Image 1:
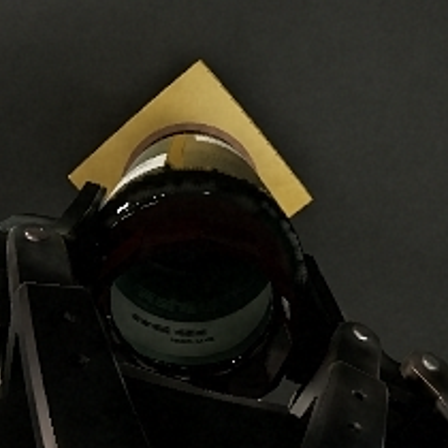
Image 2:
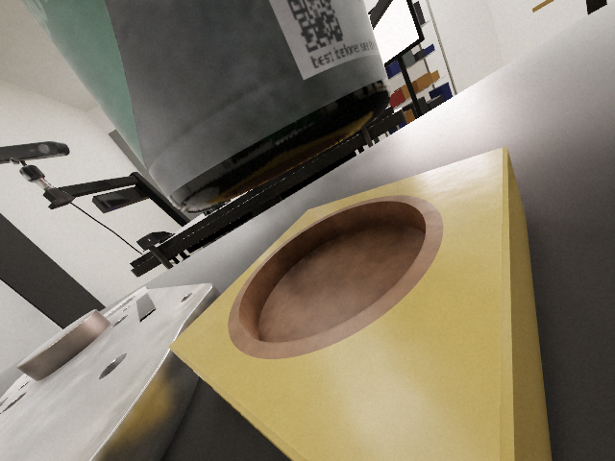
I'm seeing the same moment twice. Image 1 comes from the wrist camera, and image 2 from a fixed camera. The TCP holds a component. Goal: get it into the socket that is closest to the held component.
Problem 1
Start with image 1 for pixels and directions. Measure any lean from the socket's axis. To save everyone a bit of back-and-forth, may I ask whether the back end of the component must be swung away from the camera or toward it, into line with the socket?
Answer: Away
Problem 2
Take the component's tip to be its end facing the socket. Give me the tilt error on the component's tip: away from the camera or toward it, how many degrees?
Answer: Away from the camera, 4°
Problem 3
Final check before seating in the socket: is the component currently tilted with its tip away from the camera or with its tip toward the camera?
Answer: It is tilted with its tip 4° away from the camera.
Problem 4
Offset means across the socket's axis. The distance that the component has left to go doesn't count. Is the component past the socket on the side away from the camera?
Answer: No
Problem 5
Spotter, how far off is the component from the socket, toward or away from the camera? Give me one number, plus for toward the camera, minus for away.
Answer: +5.8 mm
